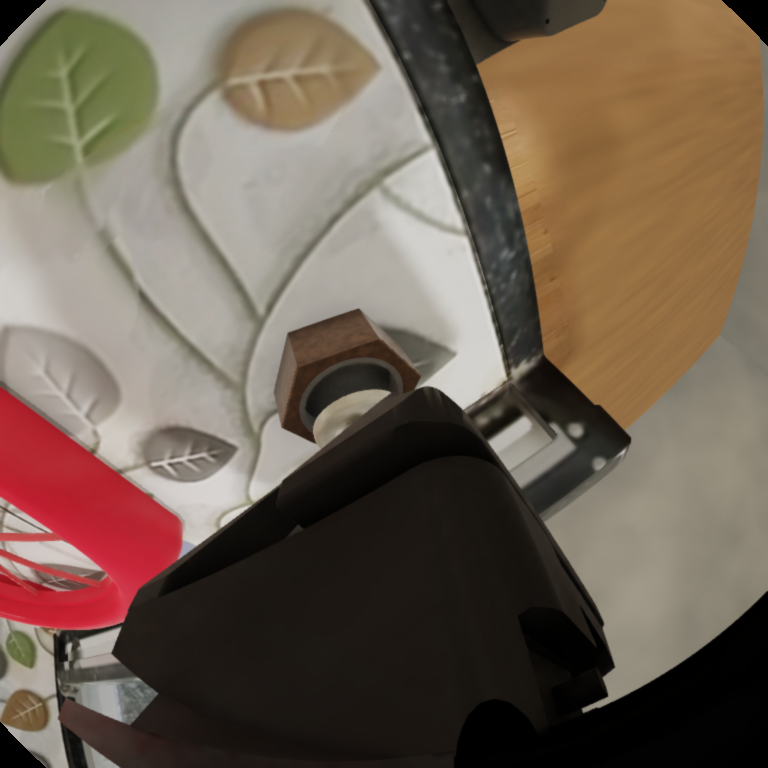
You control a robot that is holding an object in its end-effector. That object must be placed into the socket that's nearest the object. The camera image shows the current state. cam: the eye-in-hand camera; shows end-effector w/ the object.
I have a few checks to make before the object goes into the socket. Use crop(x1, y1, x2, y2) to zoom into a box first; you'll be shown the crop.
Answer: crop(270, 280, 440, 450)
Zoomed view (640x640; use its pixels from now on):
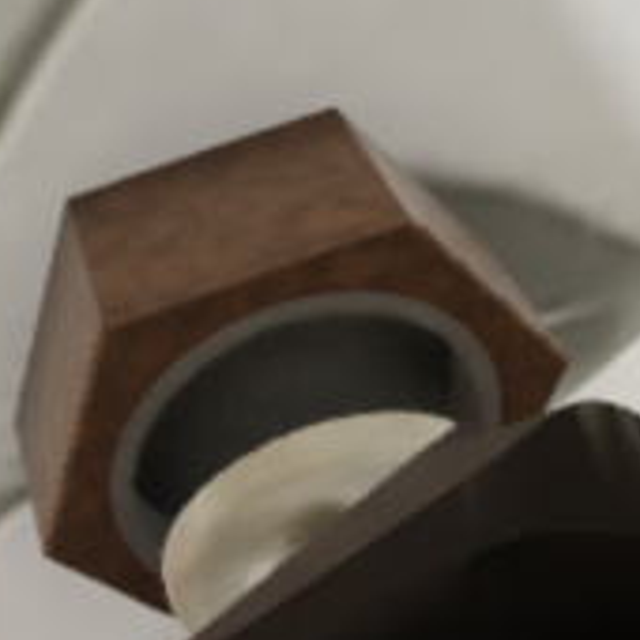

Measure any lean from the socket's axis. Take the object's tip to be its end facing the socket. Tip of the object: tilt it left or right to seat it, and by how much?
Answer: Left by 3°

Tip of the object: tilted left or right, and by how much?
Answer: Right by 3°

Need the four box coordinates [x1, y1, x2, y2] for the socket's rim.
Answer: [133, 312, 481, 588]

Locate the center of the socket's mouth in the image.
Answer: (312, 461)

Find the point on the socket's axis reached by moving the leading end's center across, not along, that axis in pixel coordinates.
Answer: (328, 495)

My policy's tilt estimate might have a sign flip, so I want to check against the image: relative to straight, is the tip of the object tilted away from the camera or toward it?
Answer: The tip is tilted toward the camera.

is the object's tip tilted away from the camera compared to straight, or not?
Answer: no

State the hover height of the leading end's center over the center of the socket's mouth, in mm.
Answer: 4

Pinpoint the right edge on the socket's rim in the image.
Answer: (478, 386)

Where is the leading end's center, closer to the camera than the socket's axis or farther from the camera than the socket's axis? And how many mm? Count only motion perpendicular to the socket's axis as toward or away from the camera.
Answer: 3 mm farther

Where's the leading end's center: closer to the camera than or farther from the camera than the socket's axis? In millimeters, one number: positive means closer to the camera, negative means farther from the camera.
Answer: -3

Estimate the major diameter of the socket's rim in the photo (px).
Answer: 365

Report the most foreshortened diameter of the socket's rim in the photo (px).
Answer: 252

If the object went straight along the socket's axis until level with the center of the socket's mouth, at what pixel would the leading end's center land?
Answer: (316, 489)

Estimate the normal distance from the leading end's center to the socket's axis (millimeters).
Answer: 4

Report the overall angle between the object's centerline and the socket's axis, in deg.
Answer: 9
